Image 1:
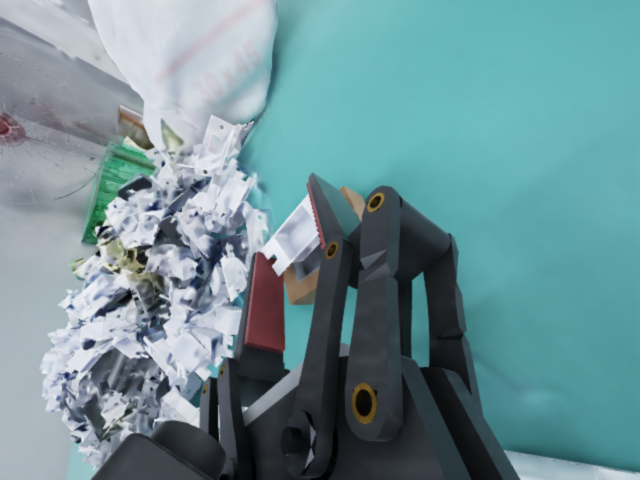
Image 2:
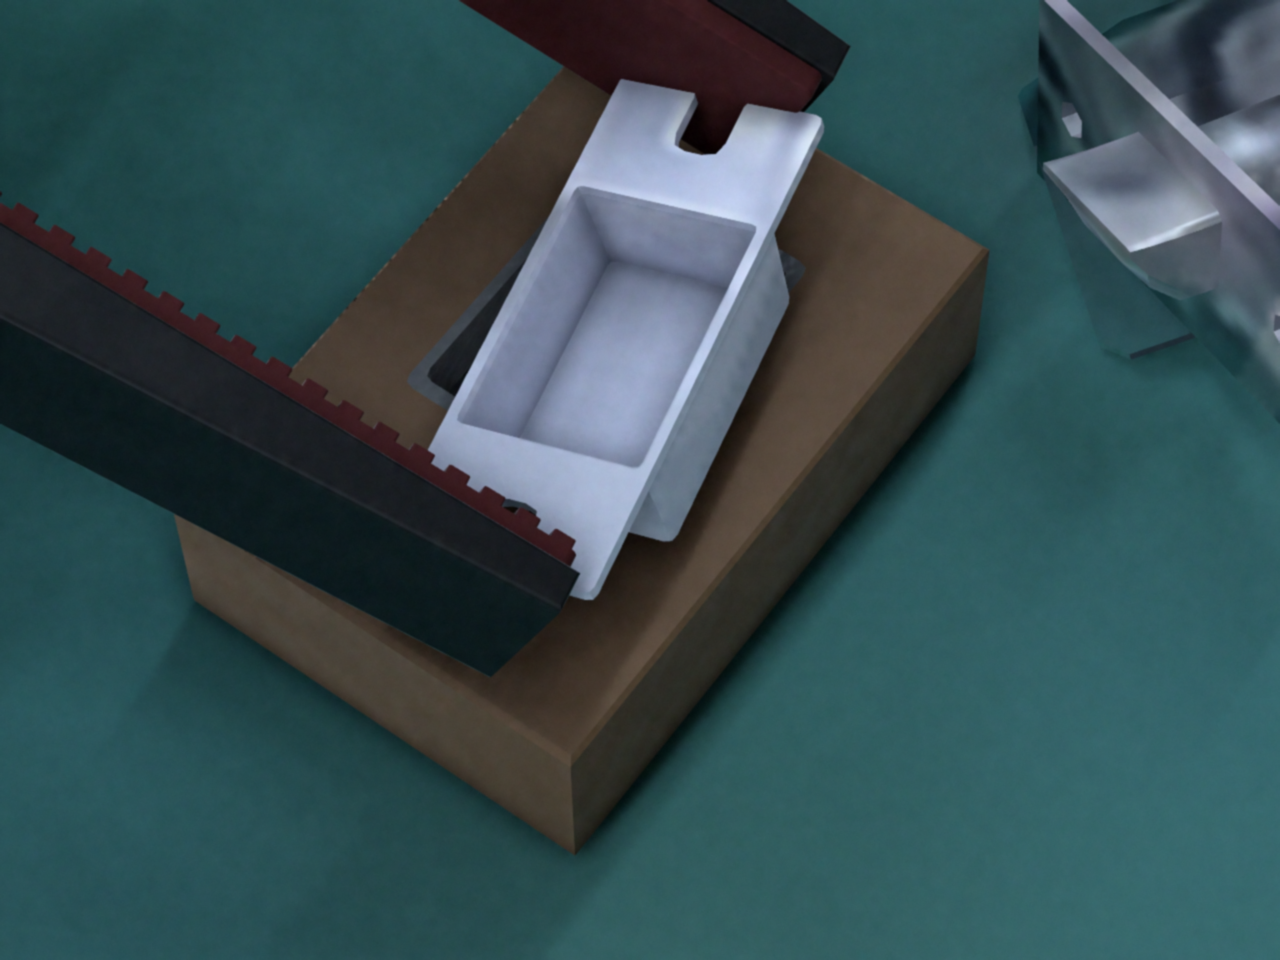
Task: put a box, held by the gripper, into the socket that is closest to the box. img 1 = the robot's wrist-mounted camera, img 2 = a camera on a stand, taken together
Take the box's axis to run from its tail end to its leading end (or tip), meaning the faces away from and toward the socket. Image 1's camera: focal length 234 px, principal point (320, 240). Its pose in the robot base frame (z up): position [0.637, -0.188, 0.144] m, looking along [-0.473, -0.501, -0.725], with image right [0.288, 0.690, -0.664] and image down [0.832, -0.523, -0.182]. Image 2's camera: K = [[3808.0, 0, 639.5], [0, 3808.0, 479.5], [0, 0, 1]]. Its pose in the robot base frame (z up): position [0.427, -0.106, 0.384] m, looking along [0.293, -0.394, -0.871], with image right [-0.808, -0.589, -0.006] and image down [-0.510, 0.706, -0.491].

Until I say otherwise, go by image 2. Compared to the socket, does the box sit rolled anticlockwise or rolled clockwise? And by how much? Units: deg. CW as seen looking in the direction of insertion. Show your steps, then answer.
Across its leading end, its midline runs from (548, 374) to (735, 421)
Matched to the socket, that would run from (559, 357) to (724, 439)
So it's rolled about 12° anticlockwise
=> 12 degrees anticlockwise
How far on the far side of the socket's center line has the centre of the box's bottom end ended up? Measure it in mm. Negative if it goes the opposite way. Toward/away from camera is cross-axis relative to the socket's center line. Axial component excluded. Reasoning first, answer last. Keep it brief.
Image 2: leading end at (640, 397), socket at (607, 324)
Image 1: leading end at (308, 234), socket at (309, 254)
Let g be the gap along the axis, d the offset away from image 2's camera, and s the offset to the right in image 2
s ≈ 3.5 mm
In image 2 it looks -8.0 mm out along the axis: 0.53 g + 0.85 d - 0.01 s = -8.0
In image 1 it looks -13.4 mm across the axis (down is positive): 0.97 d - 0.26 s = -13.4
Solving: g = 5.6 mm, d = -12.9 mm
=> -12.9
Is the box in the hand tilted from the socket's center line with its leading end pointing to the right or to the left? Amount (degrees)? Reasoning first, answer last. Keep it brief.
Leading end at (640, 397)
10 mm back along its center line: (617, 346)
If it were straight, that would be at (640, 349)
The difference has a component of 22.4 px to the left
At about 9.42 px/mm, that's 22.4 / 9.42 = 2.4 mm
Its tail end leans asin(2.4 / 10) = 14° that way, so its leading end points to the right
=> 14 degrees right
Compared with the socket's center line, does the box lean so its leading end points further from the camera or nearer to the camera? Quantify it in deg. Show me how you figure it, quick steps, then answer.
Leading end at (640, 397)
10 mm back along its center line: (617, 346)
If it were straight, that would be at (640, 349)
The difference has a component of 4.7 px further from the camera
At about 8.05 px/mm, that's 4.7 / 8.05 = 0.6 mm
Its tail end leans asin(0.6 / 10) = 3° that way, so its leading end points nearer to the camera
=> 3 degrees nearer
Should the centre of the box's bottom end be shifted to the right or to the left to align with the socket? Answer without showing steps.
left
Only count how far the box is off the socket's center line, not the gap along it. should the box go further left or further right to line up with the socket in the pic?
further left
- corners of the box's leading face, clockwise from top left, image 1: (313, 206), (332, 230), (302, 261), (286, 238)
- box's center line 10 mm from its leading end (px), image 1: (299, 233)
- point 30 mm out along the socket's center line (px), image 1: (277, 247)
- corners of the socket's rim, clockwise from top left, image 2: (609, 164), (790, 272), (606, 492), (423, 376)
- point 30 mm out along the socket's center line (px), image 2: (604, 172)
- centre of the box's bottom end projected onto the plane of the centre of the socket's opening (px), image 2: (641, 424)
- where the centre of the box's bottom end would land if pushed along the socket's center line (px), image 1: (313, 236)
